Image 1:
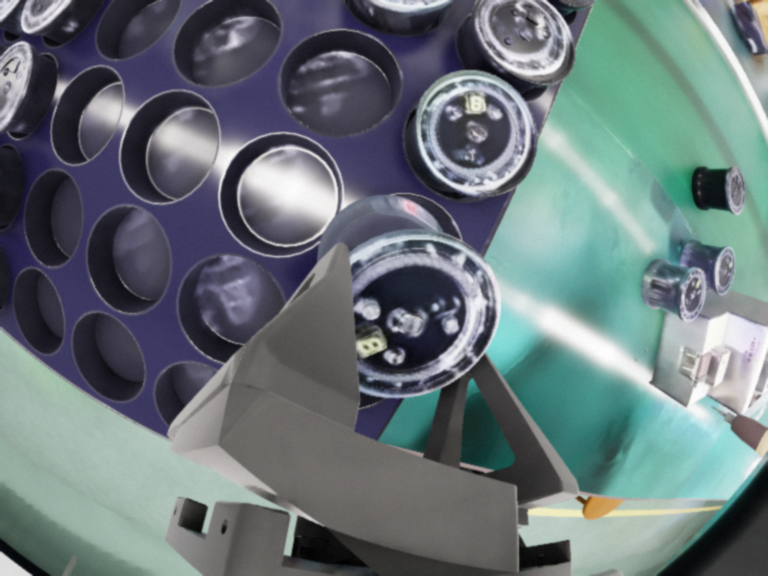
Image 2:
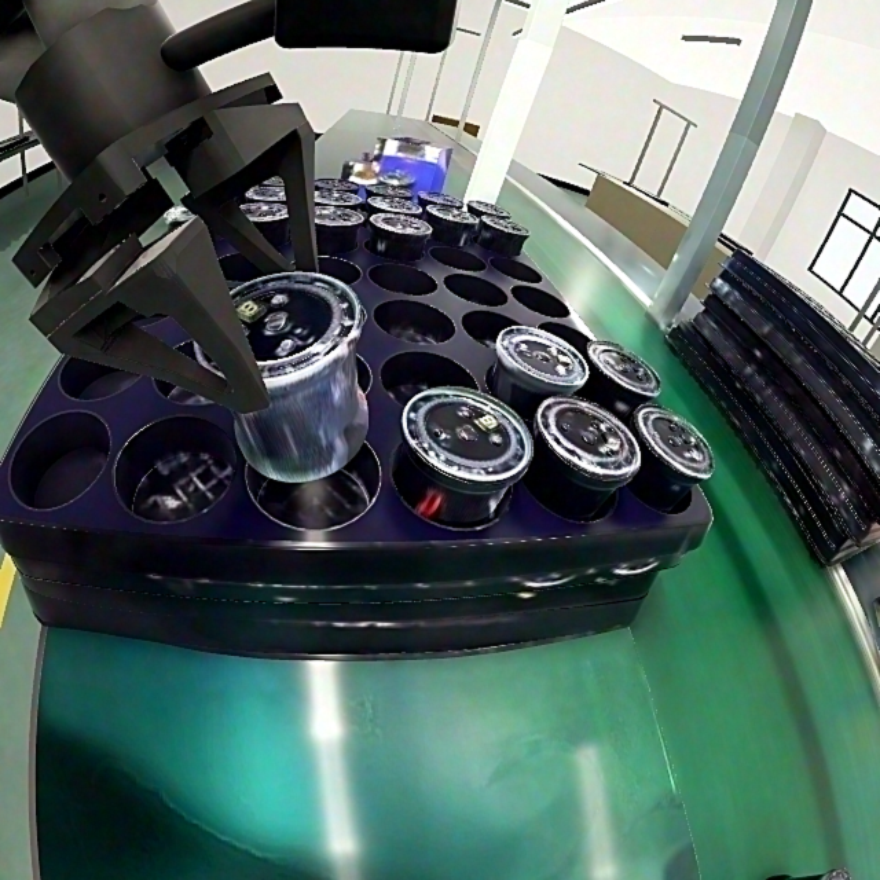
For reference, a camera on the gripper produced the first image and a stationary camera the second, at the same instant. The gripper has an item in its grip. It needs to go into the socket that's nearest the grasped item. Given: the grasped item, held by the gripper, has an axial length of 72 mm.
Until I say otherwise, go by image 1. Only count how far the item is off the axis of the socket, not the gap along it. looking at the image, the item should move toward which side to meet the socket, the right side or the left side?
the right side
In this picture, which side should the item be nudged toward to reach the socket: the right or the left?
It should be nudged toward the right.
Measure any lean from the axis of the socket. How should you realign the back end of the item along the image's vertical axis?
Tilt it up
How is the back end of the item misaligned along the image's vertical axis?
Tilted down
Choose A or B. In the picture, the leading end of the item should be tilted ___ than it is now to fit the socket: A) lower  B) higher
A
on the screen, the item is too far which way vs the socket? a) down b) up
b
